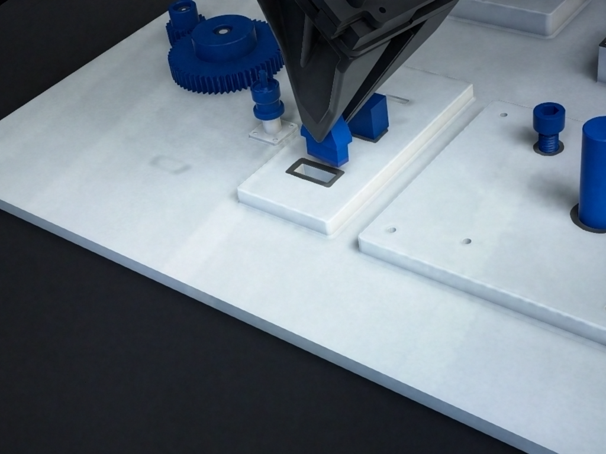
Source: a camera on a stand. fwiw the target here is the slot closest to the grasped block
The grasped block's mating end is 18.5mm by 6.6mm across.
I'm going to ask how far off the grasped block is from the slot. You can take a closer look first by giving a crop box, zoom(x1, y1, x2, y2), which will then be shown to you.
zoom(270, 100, 410, 240)
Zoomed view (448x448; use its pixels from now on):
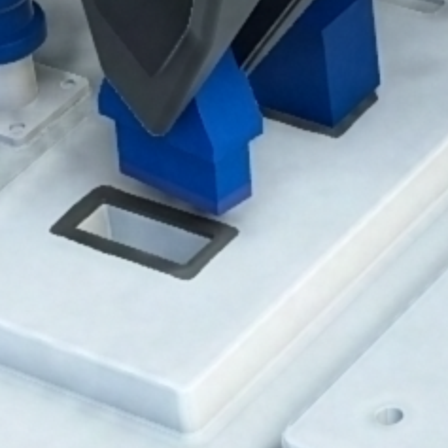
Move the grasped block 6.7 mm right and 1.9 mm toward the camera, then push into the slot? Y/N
No. That move goes the wrong way. Swing the grasped block's top 3.1 degrees left and 3.2 degrees toward the camera, pivoting on its bottom. Roll it 7.1 degrees counterclockwise, as seen from its top. Shift the grasped block 6.7 mm left and 1.9 mm toward the camera. Then slide it straight in.
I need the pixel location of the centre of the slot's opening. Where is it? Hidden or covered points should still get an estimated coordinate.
(142,230)
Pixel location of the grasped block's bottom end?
(185,183)
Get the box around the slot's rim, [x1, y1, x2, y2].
[69, 197, 217, 265]
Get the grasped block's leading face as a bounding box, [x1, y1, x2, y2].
[119, 151, 252, 216]
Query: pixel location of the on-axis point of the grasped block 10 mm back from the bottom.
(180,119)
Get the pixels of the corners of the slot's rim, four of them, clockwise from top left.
(69,226), (102,197), (217,235), (184,265)
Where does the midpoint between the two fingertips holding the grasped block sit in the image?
(159,83)
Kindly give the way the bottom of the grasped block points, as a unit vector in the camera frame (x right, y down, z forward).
[0.09, 0.81, 0.58]
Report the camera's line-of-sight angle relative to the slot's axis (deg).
54.2
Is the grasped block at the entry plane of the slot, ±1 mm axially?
No
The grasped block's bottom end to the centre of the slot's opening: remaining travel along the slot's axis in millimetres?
5.3 mm
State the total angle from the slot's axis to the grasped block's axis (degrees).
4.5
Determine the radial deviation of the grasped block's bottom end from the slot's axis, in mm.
6.9
